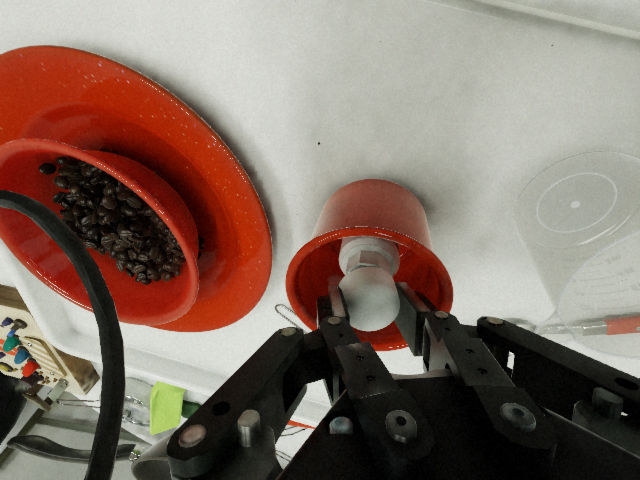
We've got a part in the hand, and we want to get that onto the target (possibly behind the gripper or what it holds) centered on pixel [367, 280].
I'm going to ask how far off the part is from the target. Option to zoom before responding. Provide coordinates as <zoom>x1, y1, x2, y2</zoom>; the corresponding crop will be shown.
<zoom>330, 230, 430, 330</zoom>
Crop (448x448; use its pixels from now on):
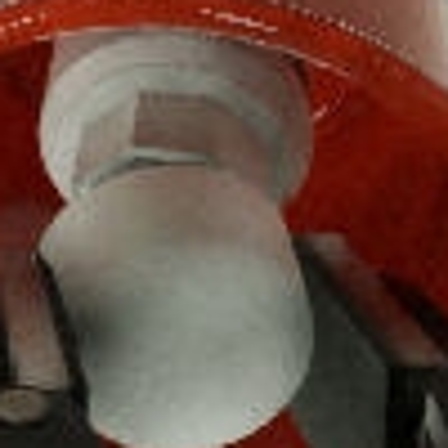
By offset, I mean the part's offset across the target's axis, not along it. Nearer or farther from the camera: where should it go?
farther
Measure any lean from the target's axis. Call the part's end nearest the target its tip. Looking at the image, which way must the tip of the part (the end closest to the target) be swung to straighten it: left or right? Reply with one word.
right
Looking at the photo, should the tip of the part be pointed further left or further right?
It should be pointed further right.
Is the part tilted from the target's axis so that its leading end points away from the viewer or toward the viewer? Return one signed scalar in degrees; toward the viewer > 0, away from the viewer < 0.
-7
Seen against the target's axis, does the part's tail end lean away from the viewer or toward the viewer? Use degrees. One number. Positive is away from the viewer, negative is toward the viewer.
-7
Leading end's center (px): (161, 275)
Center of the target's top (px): (167, 226)
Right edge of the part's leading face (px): (291, 271)
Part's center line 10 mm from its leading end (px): (178, 329)
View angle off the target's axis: 41°
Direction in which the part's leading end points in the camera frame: [-0.06, -0.46, 0.88]
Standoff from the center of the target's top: 10.8 mm
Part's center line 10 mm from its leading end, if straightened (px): (155, 335)
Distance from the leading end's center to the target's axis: 1.6 mm
